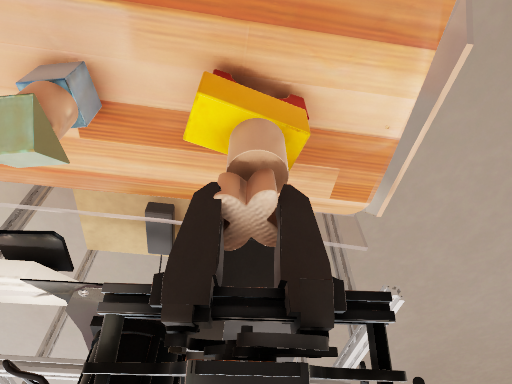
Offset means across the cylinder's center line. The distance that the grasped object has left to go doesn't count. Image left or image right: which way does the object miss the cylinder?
Image left
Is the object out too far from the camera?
Yes
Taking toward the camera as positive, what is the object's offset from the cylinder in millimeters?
-7 mm
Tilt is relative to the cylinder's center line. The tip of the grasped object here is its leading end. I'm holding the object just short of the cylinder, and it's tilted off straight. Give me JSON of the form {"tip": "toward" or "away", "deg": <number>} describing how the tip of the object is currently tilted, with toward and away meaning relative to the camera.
{"tip": "away", "deg": 16}
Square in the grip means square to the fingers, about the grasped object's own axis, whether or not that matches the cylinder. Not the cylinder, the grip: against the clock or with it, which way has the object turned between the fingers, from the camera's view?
against
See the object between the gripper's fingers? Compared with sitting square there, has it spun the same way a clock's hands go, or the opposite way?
It has spun the opposite way to a clock's hands, by 10°.
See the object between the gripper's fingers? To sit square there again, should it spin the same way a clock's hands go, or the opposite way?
It should spin the same way as a clock's hands, by 10°.
